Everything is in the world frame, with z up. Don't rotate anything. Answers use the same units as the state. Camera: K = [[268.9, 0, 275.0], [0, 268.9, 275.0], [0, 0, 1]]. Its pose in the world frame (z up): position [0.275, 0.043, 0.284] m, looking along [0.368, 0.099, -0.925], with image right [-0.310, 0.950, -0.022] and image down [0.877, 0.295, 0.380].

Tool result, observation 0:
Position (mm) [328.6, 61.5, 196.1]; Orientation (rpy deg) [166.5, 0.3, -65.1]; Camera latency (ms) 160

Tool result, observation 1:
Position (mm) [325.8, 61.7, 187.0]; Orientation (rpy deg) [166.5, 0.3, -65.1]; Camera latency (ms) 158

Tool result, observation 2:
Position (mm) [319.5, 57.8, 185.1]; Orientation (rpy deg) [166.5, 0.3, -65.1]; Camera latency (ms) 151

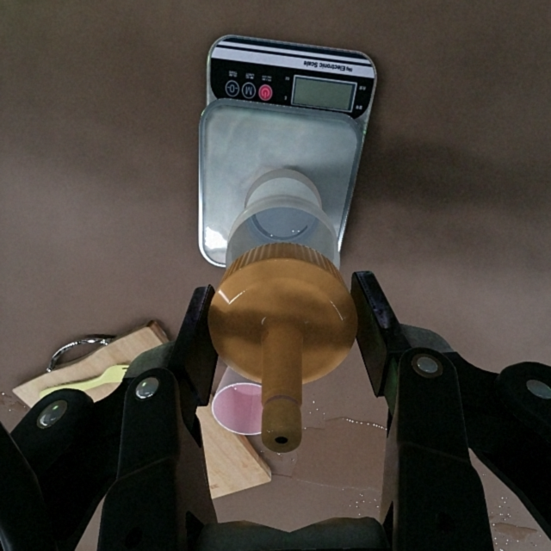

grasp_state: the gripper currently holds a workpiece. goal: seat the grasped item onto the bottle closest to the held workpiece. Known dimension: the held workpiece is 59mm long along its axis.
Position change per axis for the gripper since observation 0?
[-9.1, -3.7, -11.0]
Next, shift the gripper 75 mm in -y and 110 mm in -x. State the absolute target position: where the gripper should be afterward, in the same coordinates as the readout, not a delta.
[209.5, -17.2, 185.1]
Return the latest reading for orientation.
[166.5, 0.3, -65.1]
